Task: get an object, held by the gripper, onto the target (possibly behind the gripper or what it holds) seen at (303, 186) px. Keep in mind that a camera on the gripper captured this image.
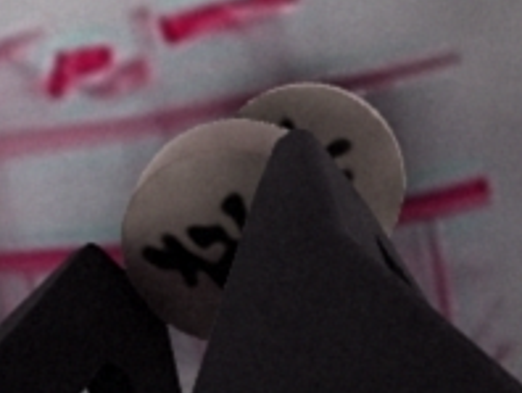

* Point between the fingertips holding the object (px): (215, 228)
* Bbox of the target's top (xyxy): [205, 85, 404, 284]
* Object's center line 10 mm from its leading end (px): (231, 254)
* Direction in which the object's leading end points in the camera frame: [0.18, -0.27, 0.95]

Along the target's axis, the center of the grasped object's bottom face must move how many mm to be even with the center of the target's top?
Unclear from nearly end-on: probably 0 to 9 mm. A look from the side would help.
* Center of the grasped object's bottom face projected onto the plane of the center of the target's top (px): (248, 207)

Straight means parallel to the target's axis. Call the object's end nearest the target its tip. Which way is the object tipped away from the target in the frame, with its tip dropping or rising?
rising

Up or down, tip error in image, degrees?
Up 17°

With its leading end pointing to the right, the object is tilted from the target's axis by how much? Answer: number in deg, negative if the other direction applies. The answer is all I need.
-3

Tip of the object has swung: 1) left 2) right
1

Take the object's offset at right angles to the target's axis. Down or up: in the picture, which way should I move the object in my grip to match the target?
up
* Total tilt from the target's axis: 17 degrees
